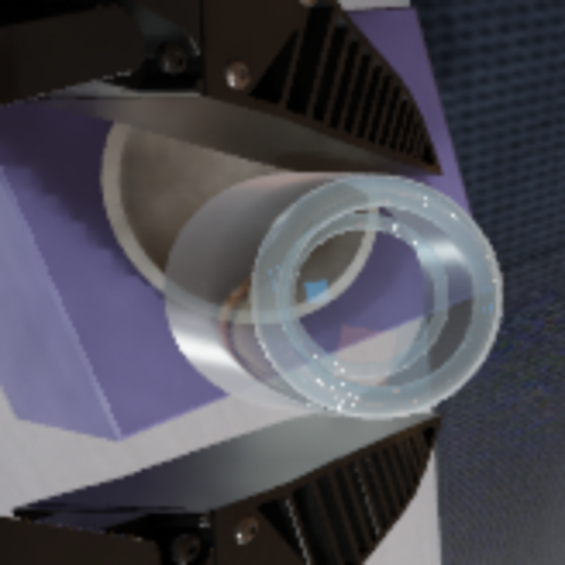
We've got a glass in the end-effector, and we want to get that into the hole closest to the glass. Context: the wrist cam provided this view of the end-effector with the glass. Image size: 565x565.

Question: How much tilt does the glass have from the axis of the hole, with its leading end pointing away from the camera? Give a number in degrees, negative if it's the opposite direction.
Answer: 12
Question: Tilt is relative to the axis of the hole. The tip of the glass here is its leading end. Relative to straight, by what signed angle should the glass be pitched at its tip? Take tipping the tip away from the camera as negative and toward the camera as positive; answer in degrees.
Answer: +12°
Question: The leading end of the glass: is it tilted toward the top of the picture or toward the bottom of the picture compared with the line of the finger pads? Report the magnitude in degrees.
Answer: 0°
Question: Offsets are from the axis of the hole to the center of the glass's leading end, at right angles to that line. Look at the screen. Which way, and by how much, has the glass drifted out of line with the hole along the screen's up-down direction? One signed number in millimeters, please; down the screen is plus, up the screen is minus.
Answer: +21.1 mm
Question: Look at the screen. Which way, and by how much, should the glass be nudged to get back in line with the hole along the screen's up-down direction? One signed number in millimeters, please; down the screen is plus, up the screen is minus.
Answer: -21.1 mm
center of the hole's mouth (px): (258, 194)
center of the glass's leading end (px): (307, 292)
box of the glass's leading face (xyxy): [163, 173, 425, 409]
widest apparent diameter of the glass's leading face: 262 px
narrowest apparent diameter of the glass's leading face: 236 px
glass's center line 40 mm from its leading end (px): (386, 298)
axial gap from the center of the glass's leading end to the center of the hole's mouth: 0.0139 m
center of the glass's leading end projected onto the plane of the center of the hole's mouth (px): (270, 291)
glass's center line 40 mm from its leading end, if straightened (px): (430, 297)
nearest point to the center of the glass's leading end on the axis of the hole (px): (295, 191)
